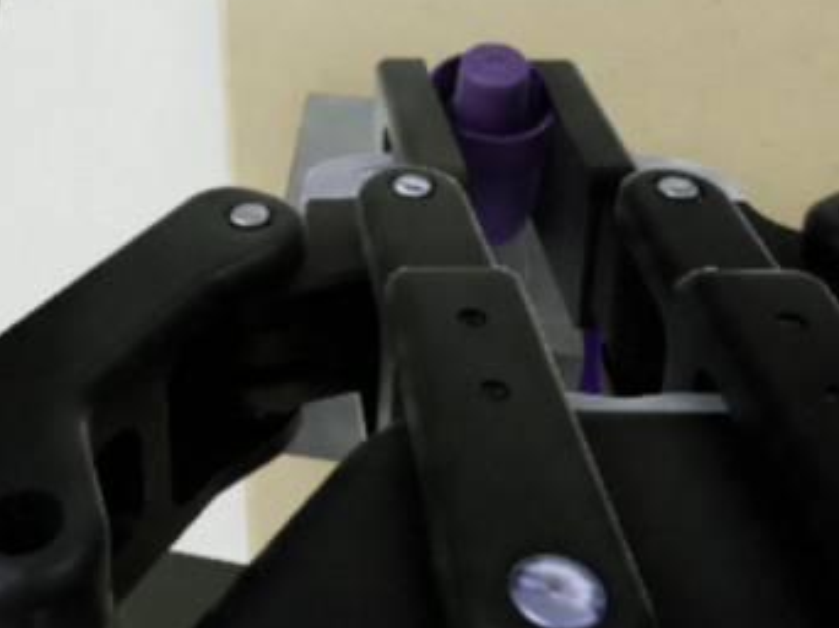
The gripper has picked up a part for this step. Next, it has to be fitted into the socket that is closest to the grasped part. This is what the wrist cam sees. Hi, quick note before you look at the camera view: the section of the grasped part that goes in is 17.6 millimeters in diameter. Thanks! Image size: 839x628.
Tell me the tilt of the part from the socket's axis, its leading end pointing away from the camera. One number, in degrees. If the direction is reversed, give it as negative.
+4.7
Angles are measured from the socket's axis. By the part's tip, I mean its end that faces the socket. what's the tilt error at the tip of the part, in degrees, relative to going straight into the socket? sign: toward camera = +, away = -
-4.7°
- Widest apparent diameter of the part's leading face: 108 px
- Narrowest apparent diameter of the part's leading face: 80 px
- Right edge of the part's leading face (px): [529, 216]
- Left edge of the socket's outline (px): [403, 247]
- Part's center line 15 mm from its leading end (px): [485, 135]
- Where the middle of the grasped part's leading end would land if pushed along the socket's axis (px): [468, 258]
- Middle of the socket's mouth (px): [465, 259]
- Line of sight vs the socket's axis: 44.0°
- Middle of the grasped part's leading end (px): [475, 206]
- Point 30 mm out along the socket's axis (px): [485, 108]
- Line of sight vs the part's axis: 41.8°
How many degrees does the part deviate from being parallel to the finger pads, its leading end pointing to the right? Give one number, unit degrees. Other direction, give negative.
+1.1
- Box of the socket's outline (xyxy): [402, 214, 529, 308]
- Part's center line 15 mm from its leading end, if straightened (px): [485, 130]
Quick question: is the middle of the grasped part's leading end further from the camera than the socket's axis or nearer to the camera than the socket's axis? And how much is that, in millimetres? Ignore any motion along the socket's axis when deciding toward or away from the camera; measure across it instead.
0.3 mm further
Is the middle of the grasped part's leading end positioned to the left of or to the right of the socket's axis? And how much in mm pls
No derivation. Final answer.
0.3 mm right
